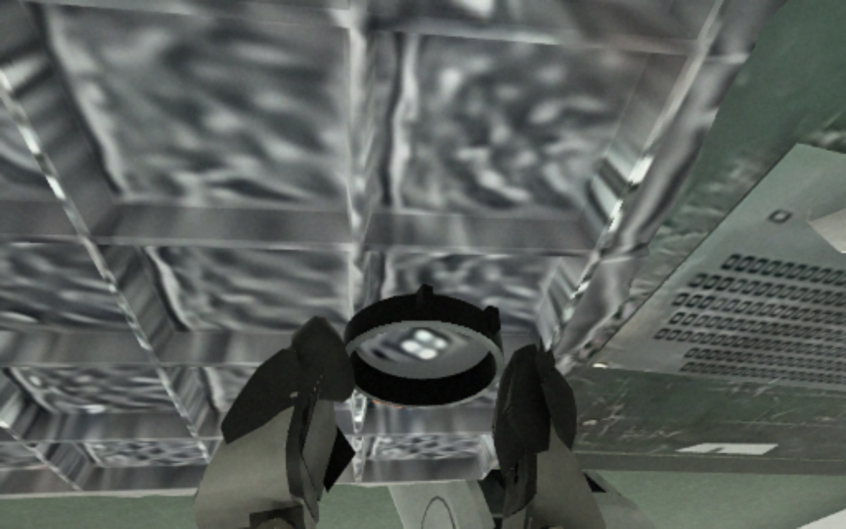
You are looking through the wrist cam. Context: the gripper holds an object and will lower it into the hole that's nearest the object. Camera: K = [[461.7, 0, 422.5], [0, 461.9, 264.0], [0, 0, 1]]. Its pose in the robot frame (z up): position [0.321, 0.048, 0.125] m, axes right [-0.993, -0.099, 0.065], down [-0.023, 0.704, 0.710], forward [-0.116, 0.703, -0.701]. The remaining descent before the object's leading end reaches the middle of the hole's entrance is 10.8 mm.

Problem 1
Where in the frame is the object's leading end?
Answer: [422, 336]
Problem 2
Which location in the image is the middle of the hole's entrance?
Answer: [464, 314]
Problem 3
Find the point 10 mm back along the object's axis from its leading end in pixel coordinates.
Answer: [422, 365]
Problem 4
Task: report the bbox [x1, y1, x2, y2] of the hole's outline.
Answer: [362, 251, 590, 361]
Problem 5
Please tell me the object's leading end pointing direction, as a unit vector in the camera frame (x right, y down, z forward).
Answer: [0.01, -0.72, 0.69]
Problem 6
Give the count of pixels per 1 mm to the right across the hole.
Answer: 3.1
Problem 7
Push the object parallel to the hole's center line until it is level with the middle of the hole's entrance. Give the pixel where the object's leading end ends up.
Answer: [420, 308]
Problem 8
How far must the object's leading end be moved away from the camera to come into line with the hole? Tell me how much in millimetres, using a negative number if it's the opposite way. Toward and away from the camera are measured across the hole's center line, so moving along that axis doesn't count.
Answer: 6
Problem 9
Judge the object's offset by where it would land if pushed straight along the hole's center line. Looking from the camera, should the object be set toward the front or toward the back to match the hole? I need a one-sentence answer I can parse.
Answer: It should be set toward the back.
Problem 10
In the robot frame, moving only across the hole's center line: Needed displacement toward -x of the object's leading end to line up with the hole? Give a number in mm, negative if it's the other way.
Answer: 15
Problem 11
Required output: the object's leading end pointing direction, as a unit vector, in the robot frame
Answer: [-0.07, -0.02, -1.00]
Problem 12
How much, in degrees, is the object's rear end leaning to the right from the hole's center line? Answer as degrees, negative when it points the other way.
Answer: -4
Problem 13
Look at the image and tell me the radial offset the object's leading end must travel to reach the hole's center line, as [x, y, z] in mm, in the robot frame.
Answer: [-14.9, 2.9, 0.0]
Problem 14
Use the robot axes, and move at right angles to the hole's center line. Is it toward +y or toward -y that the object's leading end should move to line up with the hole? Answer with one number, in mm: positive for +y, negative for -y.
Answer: 3
